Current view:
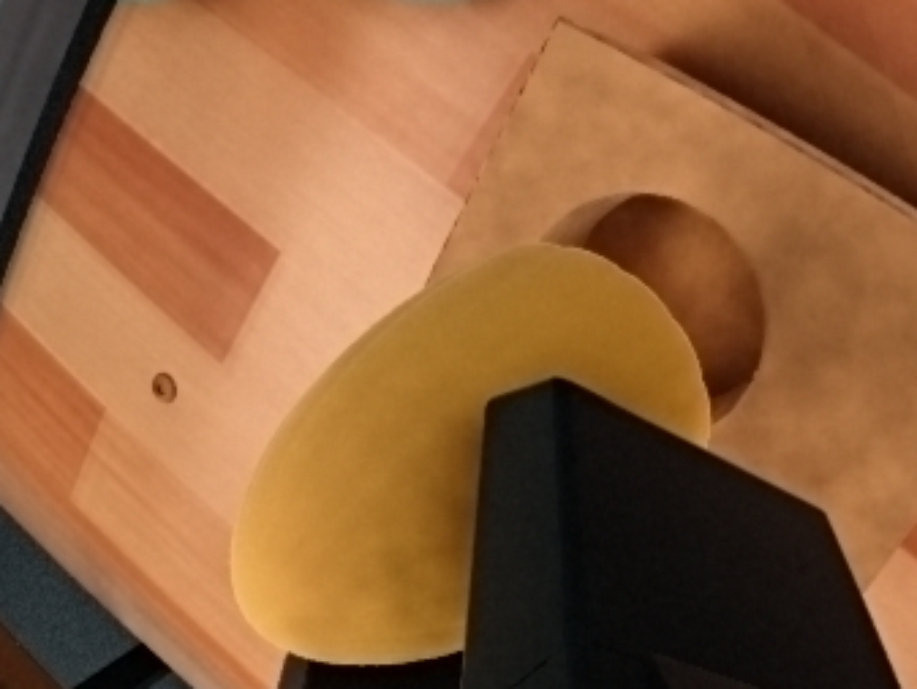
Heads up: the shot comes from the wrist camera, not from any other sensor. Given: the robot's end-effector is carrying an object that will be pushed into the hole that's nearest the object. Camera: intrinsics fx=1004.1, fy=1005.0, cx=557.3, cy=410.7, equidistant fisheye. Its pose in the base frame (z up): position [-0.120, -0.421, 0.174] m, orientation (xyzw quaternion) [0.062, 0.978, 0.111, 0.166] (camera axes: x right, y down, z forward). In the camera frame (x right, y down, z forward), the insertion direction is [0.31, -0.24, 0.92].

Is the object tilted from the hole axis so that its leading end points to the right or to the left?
right
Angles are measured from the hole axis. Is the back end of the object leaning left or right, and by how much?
Left, 10°
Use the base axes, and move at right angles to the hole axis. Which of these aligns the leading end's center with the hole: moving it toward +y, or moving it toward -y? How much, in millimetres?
3.2 mm -y
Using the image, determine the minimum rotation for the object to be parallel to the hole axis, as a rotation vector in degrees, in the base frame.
[4, -11, 0]
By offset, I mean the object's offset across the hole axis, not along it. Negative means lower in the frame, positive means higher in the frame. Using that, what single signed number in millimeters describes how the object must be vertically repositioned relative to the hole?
+3.2 mm
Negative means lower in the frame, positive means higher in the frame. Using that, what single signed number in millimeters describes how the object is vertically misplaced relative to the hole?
-3.2 mm
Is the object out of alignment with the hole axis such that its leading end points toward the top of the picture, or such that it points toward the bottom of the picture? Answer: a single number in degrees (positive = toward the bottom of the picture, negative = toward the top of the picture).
-6
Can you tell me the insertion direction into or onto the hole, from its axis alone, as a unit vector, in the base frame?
[0.00, 0.00, -1.00]
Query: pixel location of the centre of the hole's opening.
(636, 321)
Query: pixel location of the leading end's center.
(558, 404)
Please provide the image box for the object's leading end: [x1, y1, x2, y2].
[424, 241, 712, 552]
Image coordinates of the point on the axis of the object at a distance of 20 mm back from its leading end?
(444, 479)
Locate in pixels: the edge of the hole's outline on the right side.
(765, 329)
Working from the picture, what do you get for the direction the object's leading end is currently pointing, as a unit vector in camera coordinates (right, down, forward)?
[0.47, -0.32, 0.82]
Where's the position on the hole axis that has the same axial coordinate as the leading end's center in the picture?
(558, 372)
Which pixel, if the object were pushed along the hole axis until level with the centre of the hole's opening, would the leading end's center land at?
(635, 346)
